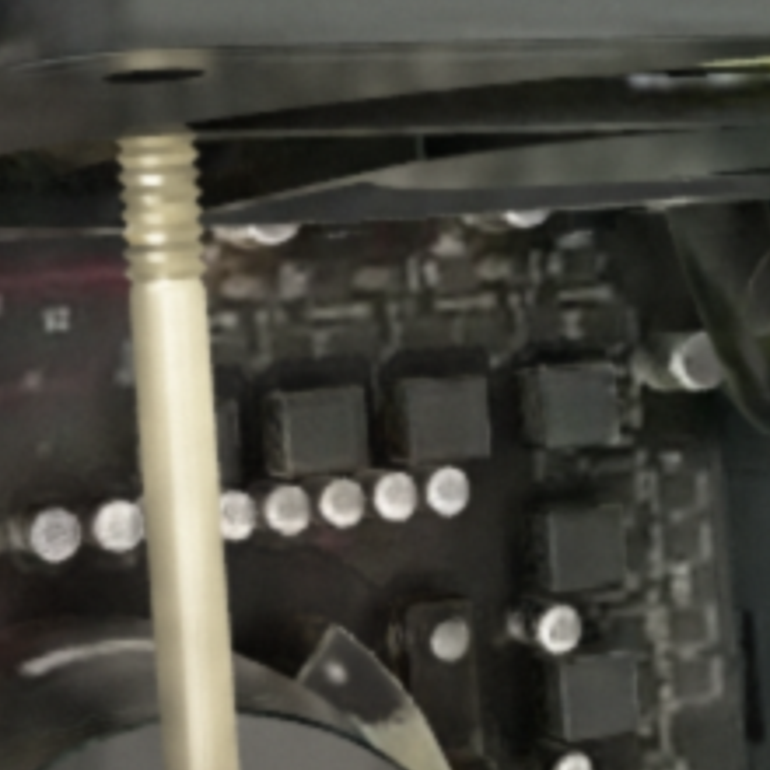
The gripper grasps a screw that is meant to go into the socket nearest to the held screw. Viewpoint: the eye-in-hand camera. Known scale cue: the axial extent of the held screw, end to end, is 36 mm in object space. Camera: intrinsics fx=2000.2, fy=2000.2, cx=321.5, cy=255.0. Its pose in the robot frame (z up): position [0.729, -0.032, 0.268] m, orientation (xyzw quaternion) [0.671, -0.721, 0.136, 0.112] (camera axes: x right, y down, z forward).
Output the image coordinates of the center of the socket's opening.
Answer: [152, 75]
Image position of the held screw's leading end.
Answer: [155, 125]
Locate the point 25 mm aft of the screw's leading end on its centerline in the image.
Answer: [197, 713]
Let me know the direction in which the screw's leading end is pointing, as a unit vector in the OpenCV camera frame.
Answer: [-0.07, -1.00, -0.04]
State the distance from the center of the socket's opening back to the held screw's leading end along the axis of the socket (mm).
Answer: 1.9 mm
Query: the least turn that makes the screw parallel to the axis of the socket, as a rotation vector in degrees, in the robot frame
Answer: [0, 3, -1]
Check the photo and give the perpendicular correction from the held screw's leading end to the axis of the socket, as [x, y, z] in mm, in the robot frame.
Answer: [0.0, 0.4, 1.7]
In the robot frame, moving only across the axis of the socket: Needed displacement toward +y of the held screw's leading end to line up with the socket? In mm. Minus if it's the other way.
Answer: 0.4
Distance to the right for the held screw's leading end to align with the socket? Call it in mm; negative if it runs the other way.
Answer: 0.1
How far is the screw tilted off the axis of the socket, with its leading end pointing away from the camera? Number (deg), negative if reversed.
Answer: -3
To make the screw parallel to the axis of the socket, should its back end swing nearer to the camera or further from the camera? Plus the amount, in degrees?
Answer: Nearer, 3 degrees
